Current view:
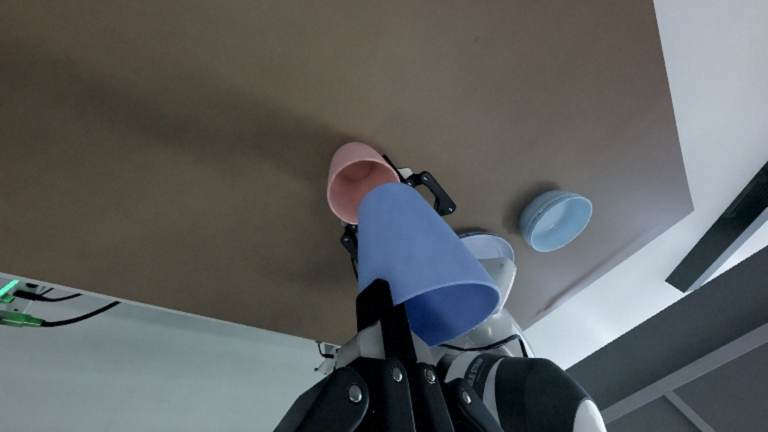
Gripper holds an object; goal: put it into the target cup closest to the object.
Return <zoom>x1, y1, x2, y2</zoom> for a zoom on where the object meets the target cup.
<zoom>290, 90, 560, 360</zoom>
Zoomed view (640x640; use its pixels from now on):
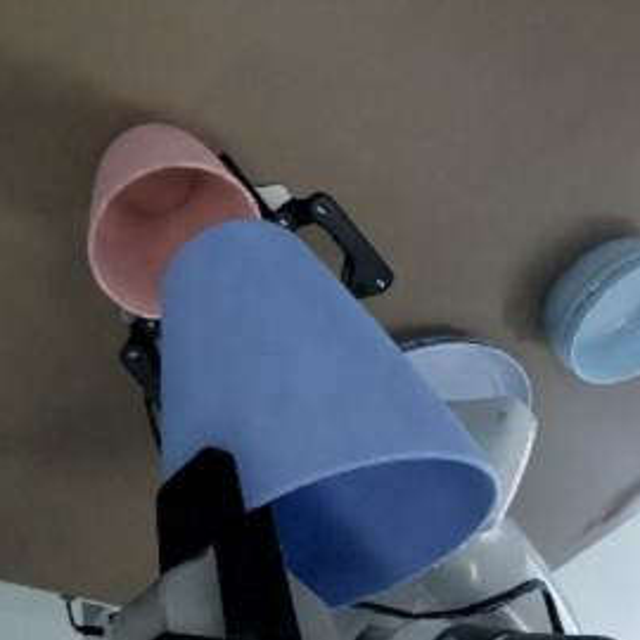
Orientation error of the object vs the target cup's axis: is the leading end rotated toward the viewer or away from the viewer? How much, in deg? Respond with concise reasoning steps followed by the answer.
If it were straight, the object would be seen about 34° from end-on
It's seen about 42° from end-on
Its tail end leans 42 - 34 = 8° away from the viewer, so its leading end points toward the viewer
=> Toward, 8°
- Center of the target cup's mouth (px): (178, 247)
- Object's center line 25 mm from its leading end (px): (252, 323)
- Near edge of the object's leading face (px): (213, 222)
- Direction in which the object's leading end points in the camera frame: [-0.23, -0.65, 0.72]
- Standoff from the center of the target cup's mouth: 45.5 mm
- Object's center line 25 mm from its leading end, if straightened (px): (252, 314)
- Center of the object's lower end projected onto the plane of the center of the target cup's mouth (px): (209, 226)
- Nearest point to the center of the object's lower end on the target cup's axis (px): (197, 302)
